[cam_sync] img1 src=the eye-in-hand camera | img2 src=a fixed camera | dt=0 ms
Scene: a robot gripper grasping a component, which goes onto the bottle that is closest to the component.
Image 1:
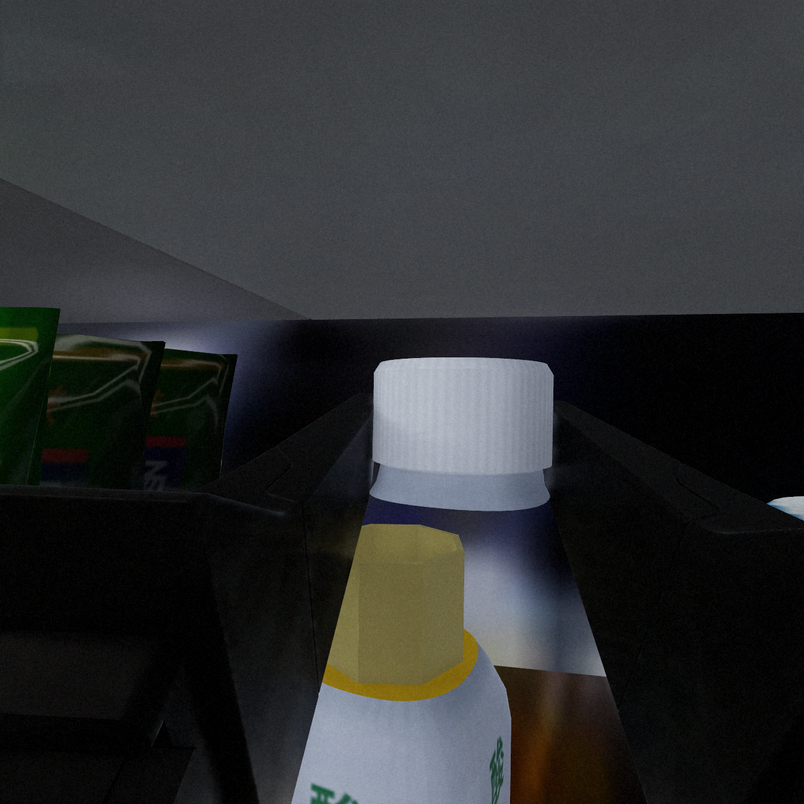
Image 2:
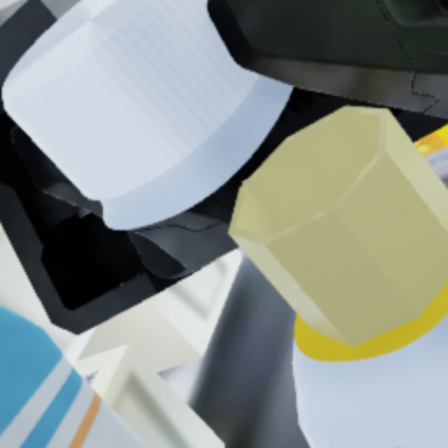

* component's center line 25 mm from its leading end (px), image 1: [461, 371]
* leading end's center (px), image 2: [197, 144]
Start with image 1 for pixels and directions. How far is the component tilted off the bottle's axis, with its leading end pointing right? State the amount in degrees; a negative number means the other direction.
-0.3
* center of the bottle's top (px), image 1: [394, 541]
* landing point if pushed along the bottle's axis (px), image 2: [241, 195]
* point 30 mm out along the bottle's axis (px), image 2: [190, 25]
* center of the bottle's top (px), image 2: [307, 171]
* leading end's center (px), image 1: [459, 491]
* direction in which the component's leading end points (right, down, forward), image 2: [0.59, 0.73, 0.34]
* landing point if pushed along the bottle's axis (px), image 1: [458, 547]
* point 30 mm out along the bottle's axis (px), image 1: [396, 402]
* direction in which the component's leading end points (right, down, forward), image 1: [-0.02, 1.00, 0.00]
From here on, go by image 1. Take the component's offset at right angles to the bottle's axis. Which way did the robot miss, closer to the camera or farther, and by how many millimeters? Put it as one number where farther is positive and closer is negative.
-2.9 mm
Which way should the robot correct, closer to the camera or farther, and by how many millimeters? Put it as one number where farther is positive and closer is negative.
+2.9 mm
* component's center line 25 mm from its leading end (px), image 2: [96, 26]
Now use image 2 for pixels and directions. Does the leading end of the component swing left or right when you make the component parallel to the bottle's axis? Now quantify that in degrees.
left, 0.6°
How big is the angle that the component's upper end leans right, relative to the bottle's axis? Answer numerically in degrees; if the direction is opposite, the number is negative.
-0.6
